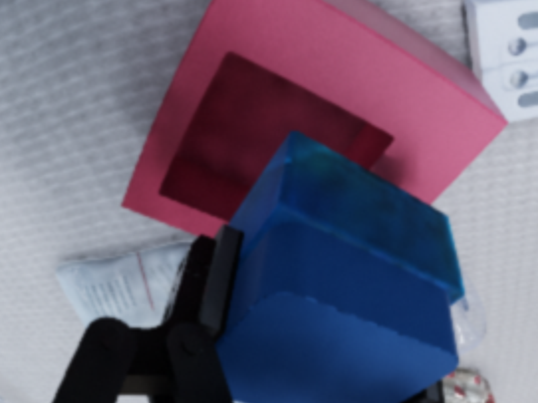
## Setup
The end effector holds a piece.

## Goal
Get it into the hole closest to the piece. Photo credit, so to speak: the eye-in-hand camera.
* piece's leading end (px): (325, 234)
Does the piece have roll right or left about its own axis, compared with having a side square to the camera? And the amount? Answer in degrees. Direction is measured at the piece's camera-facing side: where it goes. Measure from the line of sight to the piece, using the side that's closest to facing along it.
right, 30.4 degrees
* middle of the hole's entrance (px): (269, 165)
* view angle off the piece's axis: 44.3 degrees
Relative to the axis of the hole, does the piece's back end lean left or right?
left
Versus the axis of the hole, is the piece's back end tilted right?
no
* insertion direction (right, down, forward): [-0.10, -0.70, 0.70]
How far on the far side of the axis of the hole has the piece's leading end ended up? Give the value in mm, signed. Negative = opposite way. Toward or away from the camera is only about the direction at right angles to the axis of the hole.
16.0
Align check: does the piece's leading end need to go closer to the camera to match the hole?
yes
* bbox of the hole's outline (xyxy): [157, 49, 396, 250]
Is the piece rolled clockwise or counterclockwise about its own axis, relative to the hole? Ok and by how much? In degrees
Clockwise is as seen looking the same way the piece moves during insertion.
clockwise, 0.5 degrees
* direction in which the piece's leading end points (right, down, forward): [-0.01, -0.71, 0.71]
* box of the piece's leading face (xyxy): [211, 128, 450, 308]
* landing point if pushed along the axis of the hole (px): (322, 197)
